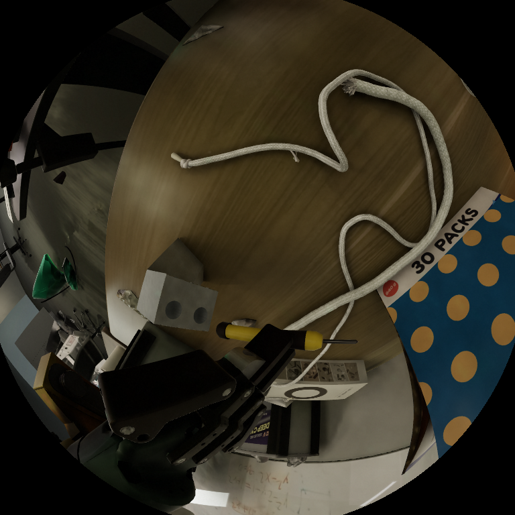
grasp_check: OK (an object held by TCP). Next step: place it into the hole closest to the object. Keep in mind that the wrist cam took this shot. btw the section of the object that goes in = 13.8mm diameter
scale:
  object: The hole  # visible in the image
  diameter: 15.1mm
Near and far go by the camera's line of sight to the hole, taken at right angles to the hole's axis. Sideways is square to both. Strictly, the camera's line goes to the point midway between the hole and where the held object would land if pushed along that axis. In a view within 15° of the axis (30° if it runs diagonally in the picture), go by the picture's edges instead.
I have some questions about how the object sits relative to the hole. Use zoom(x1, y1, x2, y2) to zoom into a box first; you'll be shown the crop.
zoom(160, 270, 260, 370)
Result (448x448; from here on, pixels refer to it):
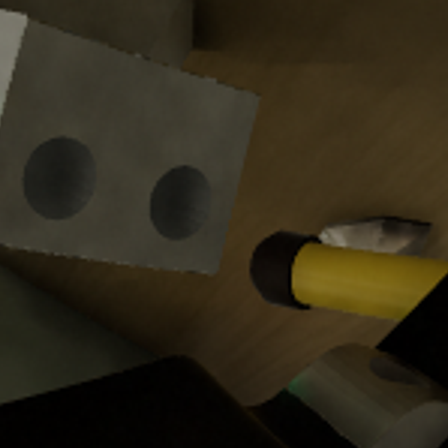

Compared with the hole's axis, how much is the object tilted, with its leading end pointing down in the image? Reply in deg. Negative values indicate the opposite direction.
+10

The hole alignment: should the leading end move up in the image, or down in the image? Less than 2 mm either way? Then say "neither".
up

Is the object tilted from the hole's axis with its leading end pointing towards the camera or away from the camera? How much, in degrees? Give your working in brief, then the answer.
If it were straight, the object would be seen about 45° from end-on
It's seen about 57° from end-on
Its rear end leans 57 - 45 = 12° away from the camera, so its leading end points towards the camera
Answer: 12° towards

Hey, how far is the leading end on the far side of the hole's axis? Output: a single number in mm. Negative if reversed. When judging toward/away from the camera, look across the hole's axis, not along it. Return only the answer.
+5.1

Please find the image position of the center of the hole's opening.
[181, 203]

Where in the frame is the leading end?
[265, 265]

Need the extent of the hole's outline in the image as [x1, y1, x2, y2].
[149, 165, 211, 240]

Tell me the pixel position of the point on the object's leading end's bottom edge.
[258, 296]

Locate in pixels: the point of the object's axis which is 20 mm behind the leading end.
[363, 282]

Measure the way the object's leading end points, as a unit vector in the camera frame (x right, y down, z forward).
[-0.92, 0.03, 0.39]

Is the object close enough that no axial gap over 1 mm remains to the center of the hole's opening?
no

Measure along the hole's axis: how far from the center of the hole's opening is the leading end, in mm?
22.8 mm

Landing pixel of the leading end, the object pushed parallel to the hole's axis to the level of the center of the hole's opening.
[190, 232]
